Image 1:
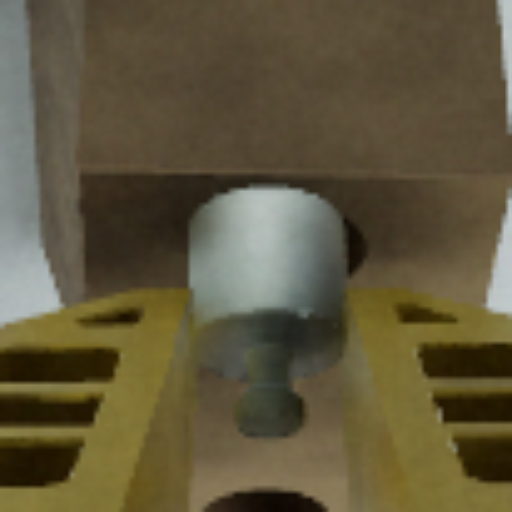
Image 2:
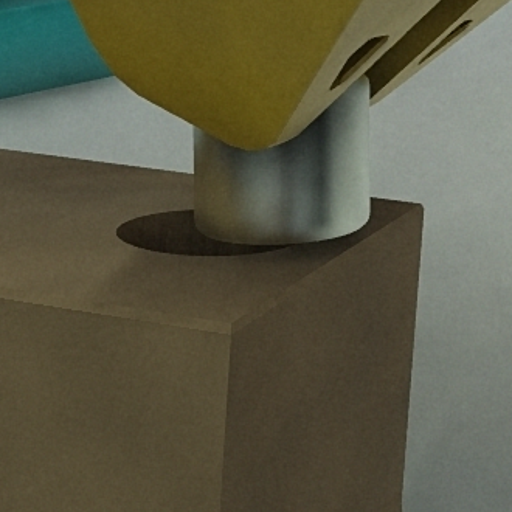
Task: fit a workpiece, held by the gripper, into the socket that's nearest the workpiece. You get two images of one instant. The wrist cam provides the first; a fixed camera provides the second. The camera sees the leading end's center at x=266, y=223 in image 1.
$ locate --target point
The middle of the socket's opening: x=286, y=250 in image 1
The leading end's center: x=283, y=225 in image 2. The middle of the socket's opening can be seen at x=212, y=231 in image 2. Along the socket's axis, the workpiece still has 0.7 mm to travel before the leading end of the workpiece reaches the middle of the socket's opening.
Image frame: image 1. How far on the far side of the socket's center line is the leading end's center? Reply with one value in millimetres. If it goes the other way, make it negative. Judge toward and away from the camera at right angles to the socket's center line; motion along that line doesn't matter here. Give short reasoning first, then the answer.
Image 1: leading end at x=266, y=223, socket at x=286, y=250
Image 2: leading end at x=283, y=225, socket at x=212, y=231
Let g be the gap along the axis, d the offset away from image 1's camera, and s the offset to the right in image 1
s ≈ -1.9 mm
In image 1 it looks -2.5 mm out along the axis: 0.83 g + 0.56 d = -2.5
In image 2 it looks 5.8 mm across the axis (right is positive): -0.91 d - 0.42 s = 5.8
Solving: g = 0.7 mm, d = -5.5 mm
Answer: -5.5

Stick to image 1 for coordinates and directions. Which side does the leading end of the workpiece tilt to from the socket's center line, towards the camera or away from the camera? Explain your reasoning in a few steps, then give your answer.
If it were straight, the workpiece would be seen about 55° from end-on
It's seen about 60° from end-on
Its rear end leans 60 - 55 = 5° away from the camera, so its leading end points towards the camera
Answer: towards

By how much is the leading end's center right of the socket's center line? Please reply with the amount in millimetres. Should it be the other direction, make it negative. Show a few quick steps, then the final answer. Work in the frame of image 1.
Leading end at x=266, y=223, socket at x=286, y=250
Gap along the axis ≈ 0.7 mm
Pushed straight in, it lands at x=266, y=217
Its miss has a component of 20.1 px left
Scale that way ≈ 10.55 px/mm
Offset = 20.1 / 10.55 = 1.9 mm
Answer: -1.9
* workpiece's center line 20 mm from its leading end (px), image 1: x=269, y=420
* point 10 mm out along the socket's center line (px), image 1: x=287, y=340
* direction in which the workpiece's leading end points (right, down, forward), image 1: [-0.02, -0.82, 0.57]
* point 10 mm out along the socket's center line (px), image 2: x=220, y=114
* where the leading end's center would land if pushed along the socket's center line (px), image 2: x=283, y=233

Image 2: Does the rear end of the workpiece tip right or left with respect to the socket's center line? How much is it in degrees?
left, 4 degrees

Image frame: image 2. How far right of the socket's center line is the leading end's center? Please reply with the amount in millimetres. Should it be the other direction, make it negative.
5.8

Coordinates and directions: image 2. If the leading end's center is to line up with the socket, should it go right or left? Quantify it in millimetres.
left, 5.8 mm
